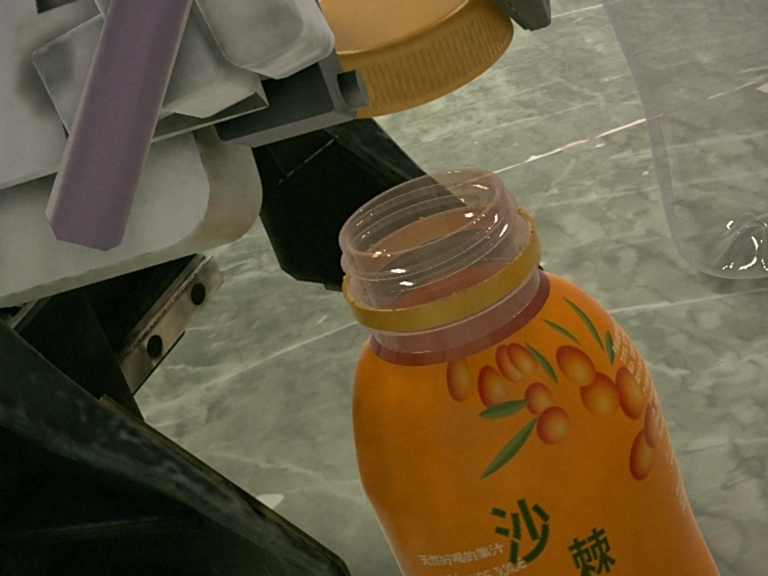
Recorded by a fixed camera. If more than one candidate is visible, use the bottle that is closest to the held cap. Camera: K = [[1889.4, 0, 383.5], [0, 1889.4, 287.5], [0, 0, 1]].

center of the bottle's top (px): (420, 210)
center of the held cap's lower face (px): (411, 62)
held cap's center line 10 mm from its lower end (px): (394, 15)
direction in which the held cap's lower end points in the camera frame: [0.33, 0.81, 0.48]
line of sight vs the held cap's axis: 67°
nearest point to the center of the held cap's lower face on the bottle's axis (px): (368, 76)
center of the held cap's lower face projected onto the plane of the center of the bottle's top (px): (462, 198)
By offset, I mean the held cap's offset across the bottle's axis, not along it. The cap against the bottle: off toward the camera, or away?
toward the camera
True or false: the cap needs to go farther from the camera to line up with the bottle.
True
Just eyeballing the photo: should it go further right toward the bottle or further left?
It should go further left.
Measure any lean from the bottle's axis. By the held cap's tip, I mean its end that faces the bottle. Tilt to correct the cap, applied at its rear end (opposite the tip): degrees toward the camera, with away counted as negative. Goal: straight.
-4°
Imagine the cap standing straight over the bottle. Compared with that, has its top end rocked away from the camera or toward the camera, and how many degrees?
Toward the camera, 4 degrees.
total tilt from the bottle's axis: 4°
